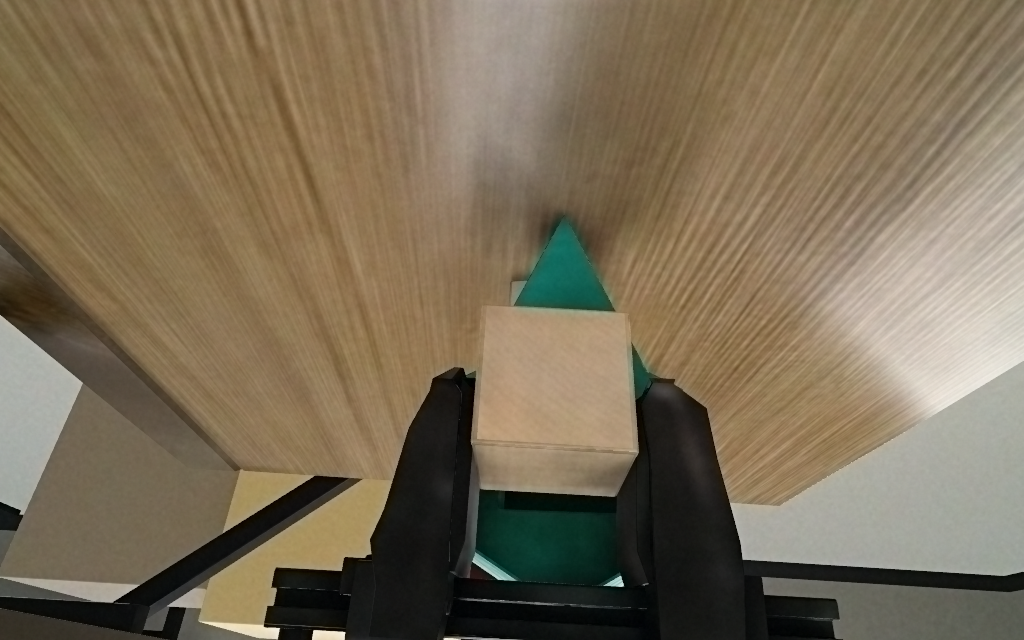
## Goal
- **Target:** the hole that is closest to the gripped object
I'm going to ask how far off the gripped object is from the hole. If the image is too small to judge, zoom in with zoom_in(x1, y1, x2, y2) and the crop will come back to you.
zoom_in(440, 320, 700, 580)
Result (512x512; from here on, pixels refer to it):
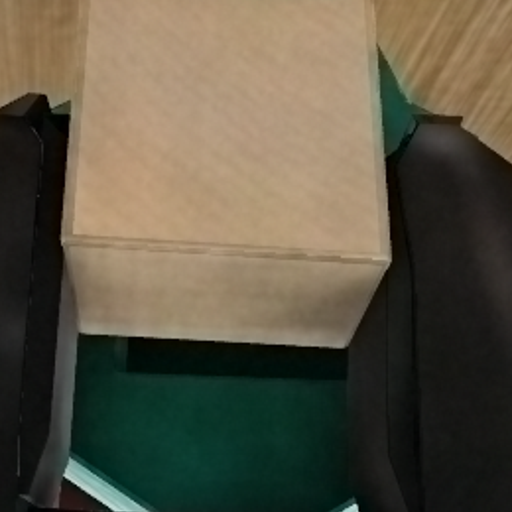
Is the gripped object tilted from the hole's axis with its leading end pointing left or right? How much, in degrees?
4 degrees left
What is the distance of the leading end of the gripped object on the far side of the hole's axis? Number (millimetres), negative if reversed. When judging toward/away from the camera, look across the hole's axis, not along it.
-1.6
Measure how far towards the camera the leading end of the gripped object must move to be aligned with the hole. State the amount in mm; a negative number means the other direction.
-1.6
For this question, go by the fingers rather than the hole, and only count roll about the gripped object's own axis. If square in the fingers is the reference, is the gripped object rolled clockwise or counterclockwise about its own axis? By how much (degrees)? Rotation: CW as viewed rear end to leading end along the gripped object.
0 degrees
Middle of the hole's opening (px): [240, 259]
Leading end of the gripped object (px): [214, 217]
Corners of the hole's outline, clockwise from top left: [126, 150], [358, 155], [368, 381], [112, 372]
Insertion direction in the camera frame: [0.06, 0.52, 0.85]
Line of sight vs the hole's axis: 20 degrees
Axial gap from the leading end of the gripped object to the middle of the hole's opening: 19.0 mm
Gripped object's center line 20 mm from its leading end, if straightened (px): [211, 146]
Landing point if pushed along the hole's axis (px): [216, 271]
